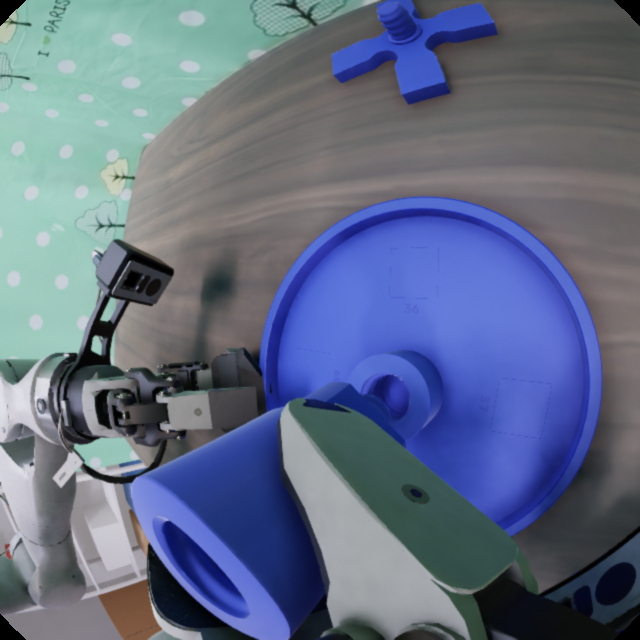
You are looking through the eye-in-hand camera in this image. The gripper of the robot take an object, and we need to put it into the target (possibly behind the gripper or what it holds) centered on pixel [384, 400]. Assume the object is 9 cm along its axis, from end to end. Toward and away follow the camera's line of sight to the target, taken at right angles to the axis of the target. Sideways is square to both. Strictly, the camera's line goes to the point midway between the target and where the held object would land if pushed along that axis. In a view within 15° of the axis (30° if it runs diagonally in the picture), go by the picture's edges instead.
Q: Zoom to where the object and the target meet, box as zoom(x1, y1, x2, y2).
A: zoom(100, 300, 420, 620)
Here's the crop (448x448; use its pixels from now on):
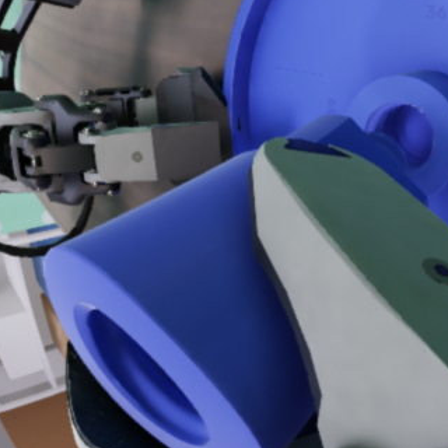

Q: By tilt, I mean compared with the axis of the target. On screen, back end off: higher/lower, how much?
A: Lower, 10°

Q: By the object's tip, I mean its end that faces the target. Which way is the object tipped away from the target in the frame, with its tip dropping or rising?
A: rising

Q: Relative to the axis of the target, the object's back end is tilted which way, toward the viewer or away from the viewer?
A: toward

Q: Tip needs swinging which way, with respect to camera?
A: Toward the camera.
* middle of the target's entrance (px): [397, 140]
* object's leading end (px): [377, 158]
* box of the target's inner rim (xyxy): [363, 101, 434, 177]
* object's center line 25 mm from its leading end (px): [341, 195]
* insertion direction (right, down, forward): [0.60, 0.02, 0.80]
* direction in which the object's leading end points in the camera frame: [0.49, -0.10, 0.87]
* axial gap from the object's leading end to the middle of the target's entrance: 18 mm
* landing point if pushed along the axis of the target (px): [402, 144]
